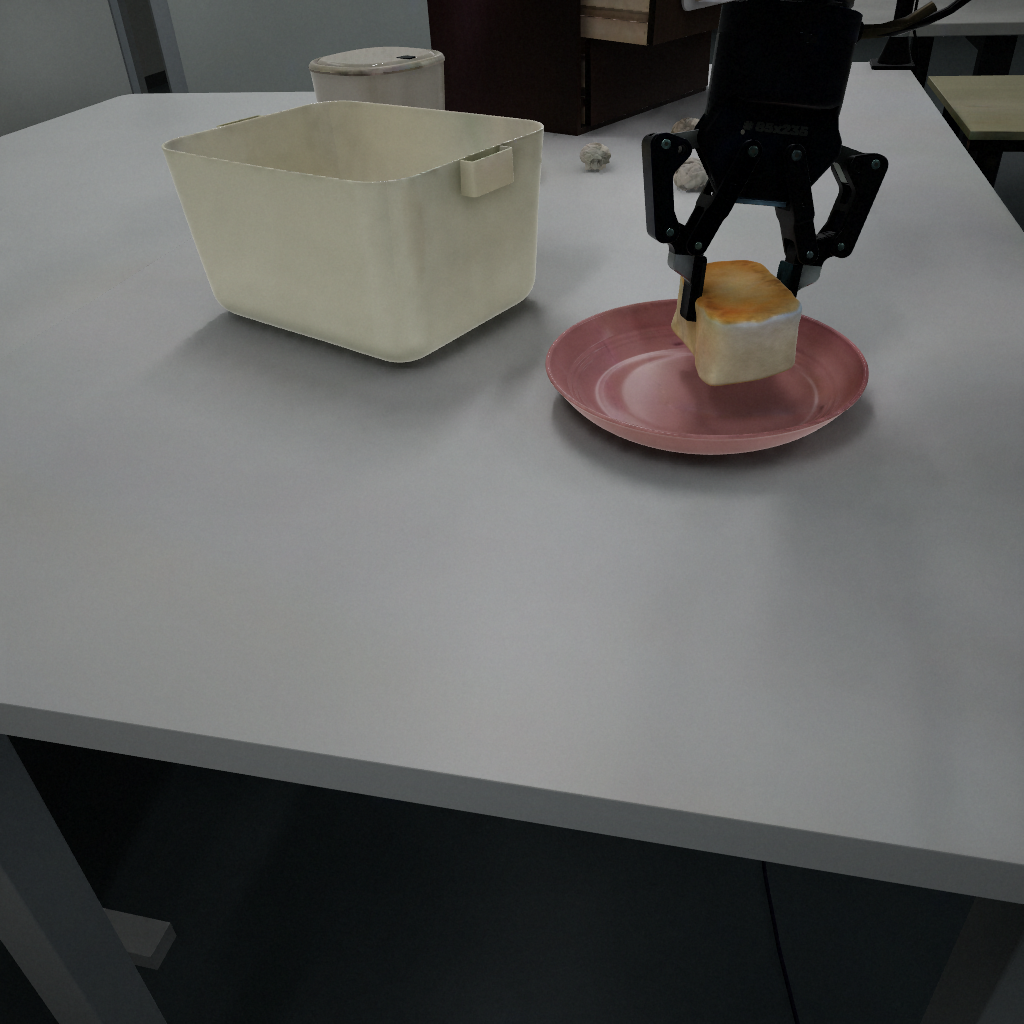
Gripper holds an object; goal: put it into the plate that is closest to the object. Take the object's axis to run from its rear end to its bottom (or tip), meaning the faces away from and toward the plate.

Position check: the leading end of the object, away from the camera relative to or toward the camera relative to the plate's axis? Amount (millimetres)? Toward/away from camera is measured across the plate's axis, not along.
away, 4.2 mm
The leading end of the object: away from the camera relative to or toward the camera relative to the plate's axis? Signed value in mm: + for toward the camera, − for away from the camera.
-4.2
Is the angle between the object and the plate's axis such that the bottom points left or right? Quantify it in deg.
right, 5°
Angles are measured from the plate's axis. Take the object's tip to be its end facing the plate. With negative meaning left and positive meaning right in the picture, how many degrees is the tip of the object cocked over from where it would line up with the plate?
5°
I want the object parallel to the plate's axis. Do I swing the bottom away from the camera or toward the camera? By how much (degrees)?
away, 1°
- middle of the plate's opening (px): (702, 357)
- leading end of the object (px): (731, 346)
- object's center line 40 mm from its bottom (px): (731, 285)
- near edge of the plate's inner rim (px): (693, 434)
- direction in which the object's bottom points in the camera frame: [0.12, 0.83, 0.55]
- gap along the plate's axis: 6.6 mm
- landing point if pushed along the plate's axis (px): (730, 356)
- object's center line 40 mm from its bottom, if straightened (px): (737, 285)
